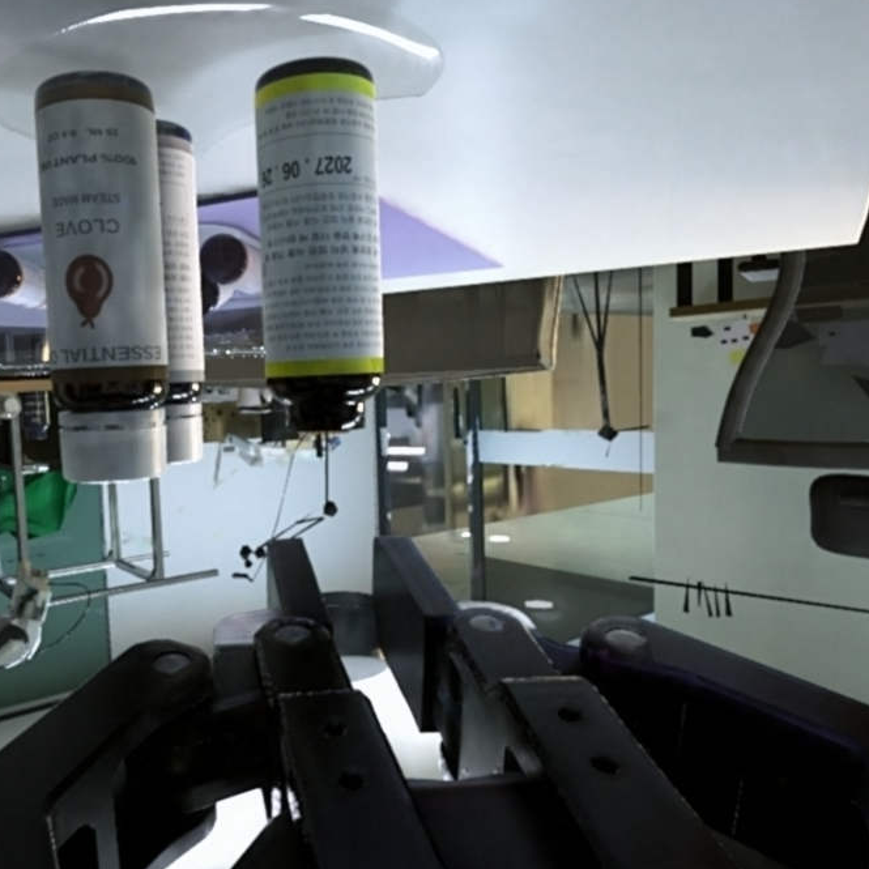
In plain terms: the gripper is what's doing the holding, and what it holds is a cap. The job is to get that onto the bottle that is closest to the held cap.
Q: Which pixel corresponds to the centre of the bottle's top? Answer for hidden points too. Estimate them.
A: (326, 429)
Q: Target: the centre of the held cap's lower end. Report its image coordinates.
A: (331, 608)
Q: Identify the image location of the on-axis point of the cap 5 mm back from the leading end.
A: (334, 630)
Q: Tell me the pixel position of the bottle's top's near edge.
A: (326, 431)
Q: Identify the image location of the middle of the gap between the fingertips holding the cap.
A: (336, 583)
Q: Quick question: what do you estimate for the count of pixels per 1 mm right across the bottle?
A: 4.9
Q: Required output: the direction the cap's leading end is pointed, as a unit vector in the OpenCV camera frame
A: [-0.05, -0.86, 0.51]
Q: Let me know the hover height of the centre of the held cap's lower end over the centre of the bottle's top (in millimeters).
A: 39 mm
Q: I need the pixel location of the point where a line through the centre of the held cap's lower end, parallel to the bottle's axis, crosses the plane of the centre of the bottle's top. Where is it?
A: (325, 426)
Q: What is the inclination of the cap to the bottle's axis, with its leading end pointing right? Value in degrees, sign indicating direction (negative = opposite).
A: -4
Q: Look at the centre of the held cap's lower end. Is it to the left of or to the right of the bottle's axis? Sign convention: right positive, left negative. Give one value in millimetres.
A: 0
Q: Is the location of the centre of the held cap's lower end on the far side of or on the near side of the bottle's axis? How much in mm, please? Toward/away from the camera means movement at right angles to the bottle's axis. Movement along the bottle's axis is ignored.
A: Can't tell exactly from this view: somewhere between 1 mm to the near side and 16 mm to the far side. I'd look again from closer, or from another side.
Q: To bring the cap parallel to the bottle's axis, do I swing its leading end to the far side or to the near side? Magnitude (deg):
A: Near side, 35°
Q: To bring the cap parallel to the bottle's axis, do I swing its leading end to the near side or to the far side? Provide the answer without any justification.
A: Near side
